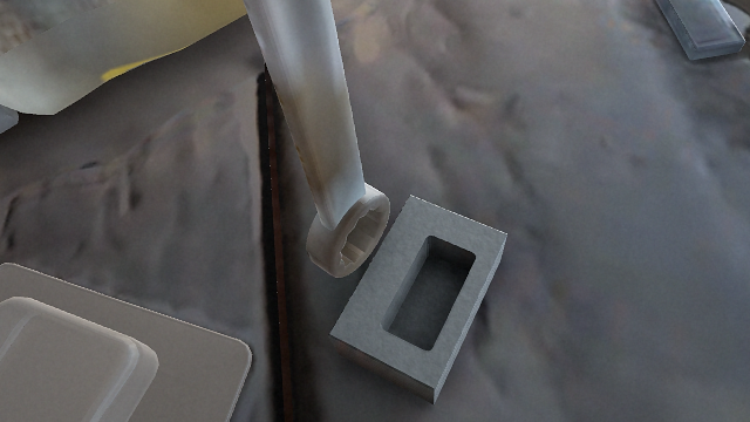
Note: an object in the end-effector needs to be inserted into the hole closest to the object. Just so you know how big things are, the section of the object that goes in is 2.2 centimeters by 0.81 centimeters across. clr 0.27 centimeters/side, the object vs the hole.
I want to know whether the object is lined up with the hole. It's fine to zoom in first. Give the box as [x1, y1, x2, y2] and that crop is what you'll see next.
[150, 20, 550, 420]
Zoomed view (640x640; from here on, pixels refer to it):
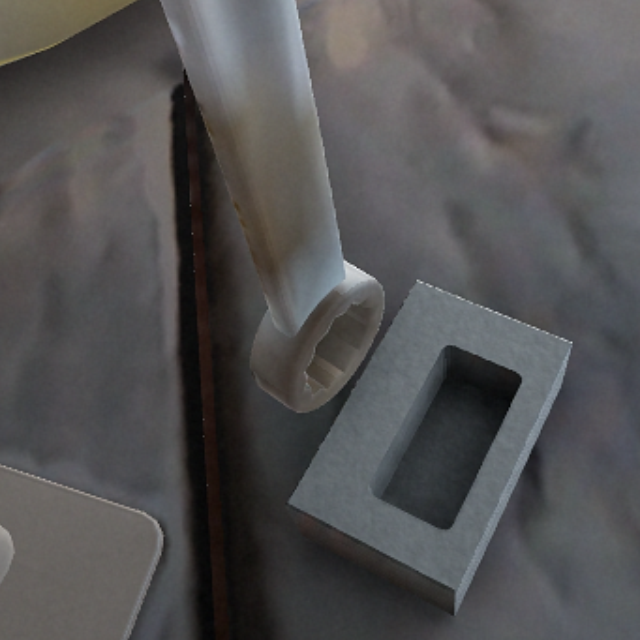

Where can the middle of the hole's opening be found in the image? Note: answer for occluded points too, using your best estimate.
[447, 432]

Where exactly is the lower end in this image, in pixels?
[328, 370]

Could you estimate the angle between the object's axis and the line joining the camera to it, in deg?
28

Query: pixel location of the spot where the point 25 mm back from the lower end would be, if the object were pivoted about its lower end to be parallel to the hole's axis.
[303, 286]

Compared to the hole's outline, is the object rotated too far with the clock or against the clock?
with

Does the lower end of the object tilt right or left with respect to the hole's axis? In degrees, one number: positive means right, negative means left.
0

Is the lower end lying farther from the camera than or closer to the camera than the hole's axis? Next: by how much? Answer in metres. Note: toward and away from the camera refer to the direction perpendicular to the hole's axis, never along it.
0.012 m farther

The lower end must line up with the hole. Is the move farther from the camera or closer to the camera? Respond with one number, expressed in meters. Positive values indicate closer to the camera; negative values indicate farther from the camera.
+0.012

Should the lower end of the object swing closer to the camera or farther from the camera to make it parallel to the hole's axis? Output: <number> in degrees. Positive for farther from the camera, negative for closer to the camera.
0
